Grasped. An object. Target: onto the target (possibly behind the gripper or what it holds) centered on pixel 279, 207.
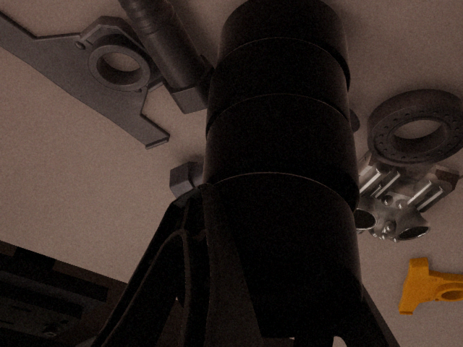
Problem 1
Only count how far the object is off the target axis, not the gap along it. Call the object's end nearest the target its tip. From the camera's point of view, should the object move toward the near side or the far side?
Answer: Toward the far side.
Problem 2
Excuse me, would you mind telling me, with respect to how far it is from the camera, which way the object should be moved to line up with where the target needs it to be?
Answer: Farther from the camera
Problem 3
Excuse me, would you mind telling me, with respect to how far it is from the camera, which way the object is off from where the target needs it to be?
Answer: Too near the camera
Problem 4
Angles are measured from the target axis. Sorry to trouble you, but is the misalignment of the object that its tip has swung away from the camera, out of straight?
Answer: Yes
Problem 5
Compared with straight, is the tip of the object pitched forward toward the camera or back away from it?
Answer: The tip is pitched back away from the camera.
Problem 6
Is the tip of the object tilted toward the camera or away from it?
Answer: away
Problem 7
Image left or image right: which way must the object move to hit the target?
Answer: Image right
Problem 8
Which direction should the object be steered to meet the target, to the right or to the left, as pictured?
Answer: It should be steered to the right.
